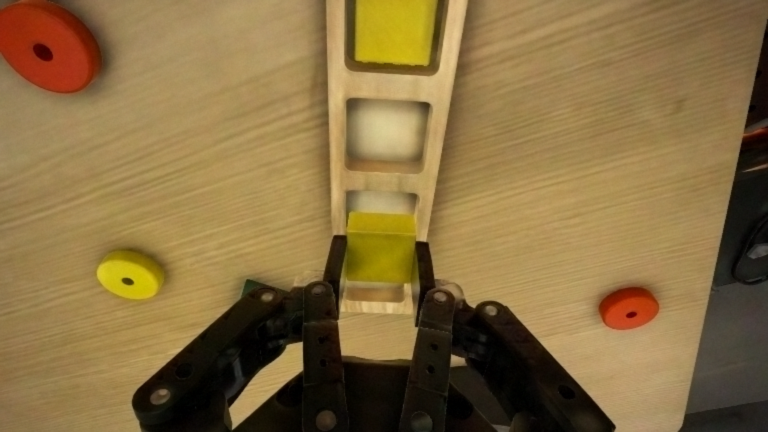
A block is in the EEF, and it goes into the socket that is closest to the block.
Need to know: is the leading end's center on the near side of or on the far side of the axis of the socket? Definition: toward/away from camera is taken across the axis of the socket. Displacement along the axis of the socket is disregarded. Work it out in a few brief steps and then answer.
Leading end at [380, 237], socket at [380, 220]
Gap along the axis ≈ 19.5 mm
Pushed straight in, it lands at [380, 213]
Its miss has a component of 7.3 px to the near side
Scale that way ≈ 1.41 px/mm
Offset = 7.3 / 1.41 = 5.2 mm
So: Near side
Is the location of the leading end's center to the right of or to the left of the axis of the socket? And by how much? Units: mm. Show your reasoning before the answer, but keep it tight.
Leading end at [380, 237], socket at [380, 220]
Gap along the axis ≈ 19.5 mm
Pushed straight in, it lands at [380, 213]
Its miss has a component of 0.3 px right
Scale that way ≈ 1.84 px/mm
Offset = 0.3 / 1.84 = 0.2 mm
So: Right, 0.2 mm
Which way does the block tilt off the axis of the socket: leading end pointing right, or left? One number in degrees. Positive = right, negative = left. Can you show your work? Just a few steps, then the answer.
Leading end at [380, 237]
10 mm back along its center line: [380, 250]
If it were straight, that would be at [380, 251]
The difference has a component of 0.4 px left
At about 2.06 px/mm, that's 0.4 / 2.06 = 0.2 mm
Its tail end leans asin(0.2 / 10) = 1° that way, so its leading end points right
So: +1
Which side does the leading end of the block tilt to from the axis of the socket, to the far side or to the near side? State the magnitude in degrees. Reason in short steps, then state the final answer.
Leading end at [380, 237]
10 mm back along its center line: [380, 250]
If it were straight, that would be at [380, 251]
The difference has a component of 1.4 px to the near side
At about 1.47 px/mm, that's 1.4 / 1.47 = 1.0 mm
Its tail end leans asin(1.0 / 10) = 6° that way, so its leading end points to the far side
So: Far side, 6°
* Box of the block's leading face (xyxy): [349, 210, 415, 262]
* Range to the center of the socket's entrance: 23.3 cm
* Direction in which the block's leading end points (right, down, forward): [0.01, -0.57, 0.82]
